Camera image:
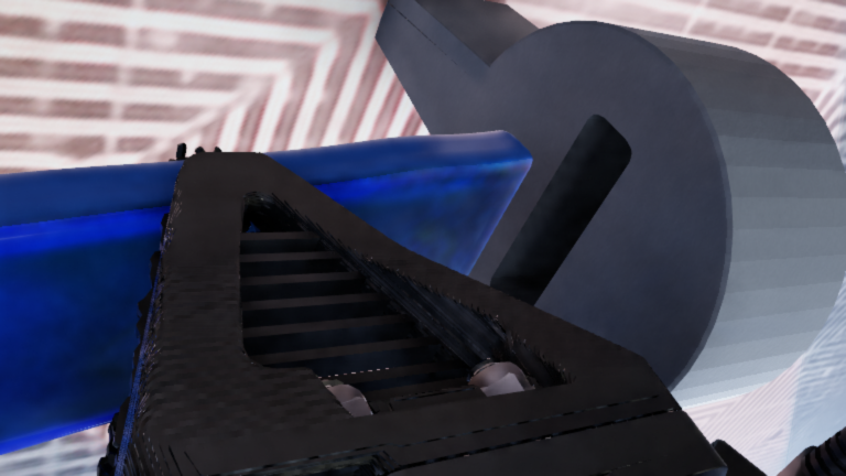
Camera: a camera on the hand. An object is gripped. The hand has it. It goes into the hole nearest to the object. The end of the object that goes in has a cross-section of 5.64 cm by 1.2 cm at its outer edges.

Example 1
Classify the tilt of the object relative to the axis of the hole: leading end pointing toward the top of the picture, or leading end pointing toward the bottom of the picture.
up
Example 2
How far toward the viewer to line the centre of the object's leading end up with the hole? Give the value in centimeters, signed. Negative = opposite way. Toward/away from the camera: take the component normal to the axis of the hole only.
0.28
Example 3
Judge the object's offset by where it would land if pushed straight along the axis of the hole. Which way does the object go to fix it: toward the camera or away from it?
Toward the camera, 2.8 mm.
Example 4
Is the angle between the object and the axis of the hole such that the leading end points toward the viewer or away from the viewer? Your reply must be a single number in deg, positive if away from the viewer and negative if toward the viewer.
7
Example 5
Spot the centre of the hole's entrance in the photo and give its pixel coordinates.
(553, 225)
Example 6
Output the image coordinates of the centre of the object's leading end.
(474, 231)
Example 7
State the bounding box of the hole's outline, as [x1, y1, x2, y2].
[486, 107, 636, 331]
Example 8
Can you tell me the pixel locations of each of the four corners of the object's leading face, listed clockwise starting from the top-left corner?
(508, 126), (540, 157), (443, 323), (419, 293)
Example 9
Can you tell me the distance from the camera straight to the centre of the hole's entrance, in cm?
21.5 cm
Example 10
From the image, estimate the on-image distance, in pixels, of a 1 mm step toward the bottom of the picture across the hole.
3.9
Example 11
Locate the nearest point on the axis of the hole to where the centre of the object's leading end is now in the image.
(481, 227)
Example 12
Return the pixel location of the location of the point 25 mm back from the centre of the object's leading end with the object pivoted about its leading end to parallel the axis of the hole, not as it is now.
(387, 233)
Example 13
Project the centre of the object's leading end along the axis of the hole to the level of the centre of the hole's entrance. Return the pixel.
(546, 229)
